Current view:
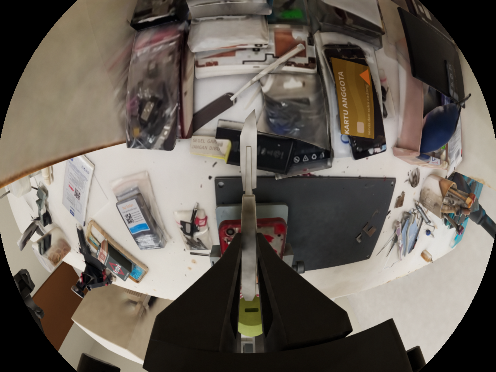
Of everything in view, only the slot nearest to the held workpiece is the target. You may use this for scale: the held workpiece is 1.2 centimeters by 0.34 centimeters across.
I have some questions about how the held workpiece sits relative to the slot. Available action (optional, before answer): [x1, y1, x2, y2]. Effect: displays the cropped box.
[200, 230, 300, 330]
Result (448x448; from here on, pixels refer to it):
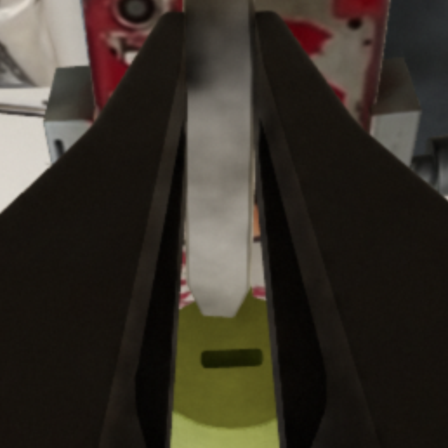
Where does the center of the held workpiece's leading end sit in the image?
(218, 311)
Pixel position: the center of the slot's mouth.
(231, 358)
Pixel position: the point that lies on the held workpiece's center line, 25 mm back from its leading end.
(218, 236)
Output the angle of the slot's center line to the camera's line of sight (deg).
29
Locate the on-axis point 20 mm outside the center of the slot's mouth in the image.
(232, 312)
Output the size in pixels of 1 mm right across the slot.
4.7
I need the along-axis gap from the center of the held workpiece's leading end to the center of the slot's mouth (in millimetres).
19.9
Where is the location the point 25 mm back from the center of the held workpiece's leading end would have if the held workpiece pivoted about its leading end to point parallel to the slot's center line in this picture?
(217, 238)
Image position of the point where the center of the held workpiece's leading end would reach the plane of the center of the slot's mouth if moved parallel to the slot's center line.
(219, 358)
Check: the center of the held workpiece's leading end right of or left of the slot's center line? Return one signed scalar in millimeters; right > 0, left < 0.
-2.6
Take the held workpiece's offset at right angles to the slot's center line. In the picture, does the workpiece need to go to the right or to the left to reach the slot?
It needs to go to the right.
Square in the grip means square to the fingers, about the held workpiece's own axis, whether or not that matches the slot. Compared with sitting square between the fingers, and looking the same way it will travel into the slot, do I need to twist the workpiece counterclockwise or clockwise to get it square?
counterclockwise
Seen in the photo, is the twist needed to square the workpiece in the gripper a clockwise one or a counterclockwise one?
It's a counterclockwise twist.
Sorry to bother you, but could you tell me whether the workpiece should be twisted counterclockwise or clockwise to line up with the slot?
Counterclockwise
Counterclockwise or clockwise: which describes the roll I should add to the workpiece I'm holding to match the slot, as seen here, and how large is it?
Counterclockwise, 7°.
